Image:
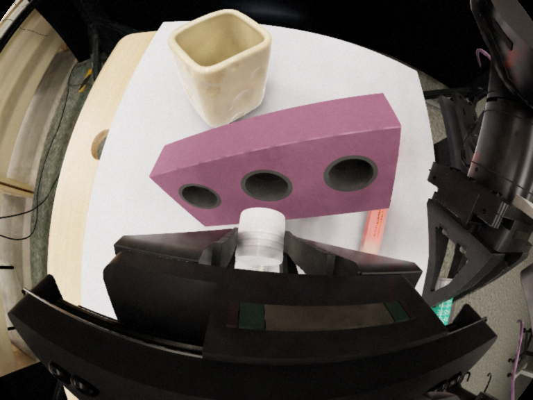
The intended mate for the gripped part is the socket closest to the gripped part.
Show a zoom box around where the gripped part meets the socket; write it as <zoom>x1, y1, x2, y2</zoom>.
<zoom>200, 110, 330, 240</zoom>
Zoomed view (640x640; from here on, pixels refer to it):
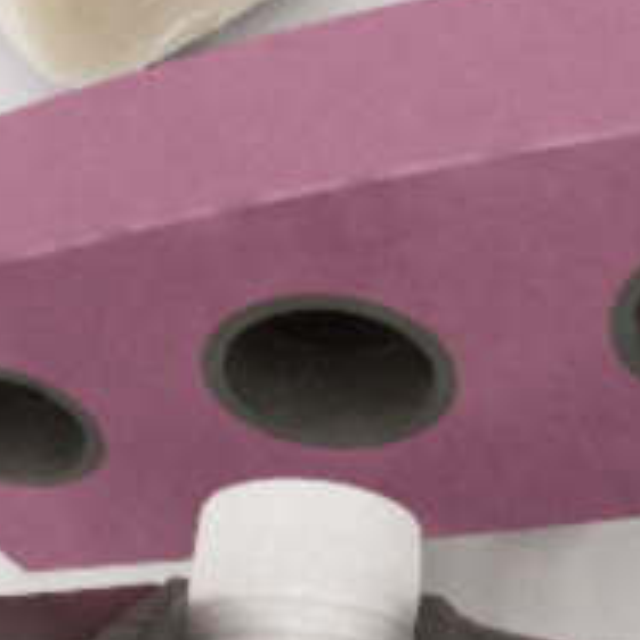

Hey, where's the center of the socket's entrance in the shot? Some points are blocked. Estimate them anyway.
(328, 378)

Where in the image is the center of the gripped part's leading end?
(310, 526)

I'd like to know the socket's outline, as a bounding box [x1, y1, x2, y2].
[222, 309, 436, 438]

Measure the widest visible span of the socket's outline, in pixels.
214 px

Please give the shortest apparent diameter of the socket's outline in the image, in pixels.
127 px

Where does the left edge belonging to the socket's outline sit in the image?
(222, 366)

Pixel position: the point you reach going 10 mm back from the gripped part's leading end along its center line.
(302, 608)

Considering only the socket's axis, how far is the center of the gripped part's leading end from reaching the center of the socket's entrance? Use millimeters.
20.5 mm

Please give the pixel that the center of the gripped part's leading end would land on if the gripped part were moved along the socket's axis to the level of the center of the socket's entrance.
(327, 382)

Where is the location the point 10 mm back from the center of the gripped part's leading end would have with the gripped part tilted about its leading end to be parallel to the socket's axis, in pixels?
(301, 605)

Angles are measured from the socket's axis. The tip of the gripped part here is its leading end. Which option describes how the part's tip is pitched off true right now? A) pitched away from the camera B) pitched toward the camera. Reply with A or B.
B

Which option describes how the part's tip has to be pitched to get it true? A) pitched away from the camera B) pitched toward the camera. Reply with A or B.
A

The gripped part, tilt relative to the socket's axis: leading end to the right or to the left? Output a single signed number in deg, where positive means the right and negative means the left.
-1
